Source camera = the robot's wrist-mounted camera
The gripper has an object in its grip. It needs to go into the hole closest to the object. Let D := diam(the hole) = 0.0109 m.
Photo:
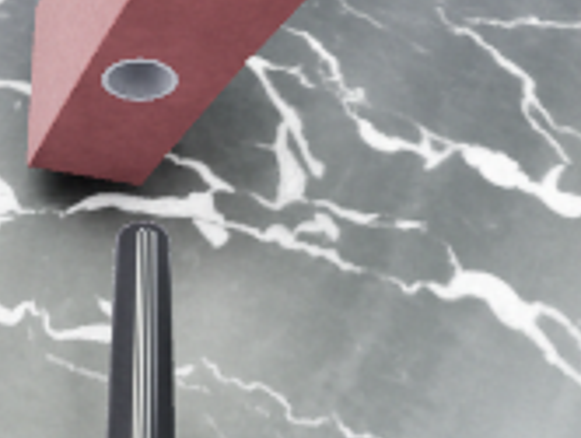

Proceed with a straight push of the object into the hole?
No. Move the object 0.7 mm left and 5.0 mm to the near side. Then guide it straight in.

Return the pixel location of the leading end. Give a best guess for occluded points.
(143, 225)

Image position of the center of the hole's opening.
(139, 80)

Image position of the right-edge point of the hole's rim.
(172, 80)

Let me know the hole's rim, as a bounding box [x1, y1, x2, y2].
[107, 61, 172, 97]

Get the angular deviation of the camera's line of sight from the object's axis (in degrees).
61

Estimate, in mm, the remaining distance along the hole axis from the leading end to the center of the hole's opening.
28.0 mm

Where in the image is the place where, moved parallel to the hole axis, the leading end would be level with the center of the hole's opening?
(143, 96)

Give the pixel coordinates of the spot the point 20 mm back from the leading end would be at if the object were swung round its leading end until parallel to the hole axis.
(142, 330)

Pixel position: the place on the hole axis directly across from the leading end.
(139, 210)
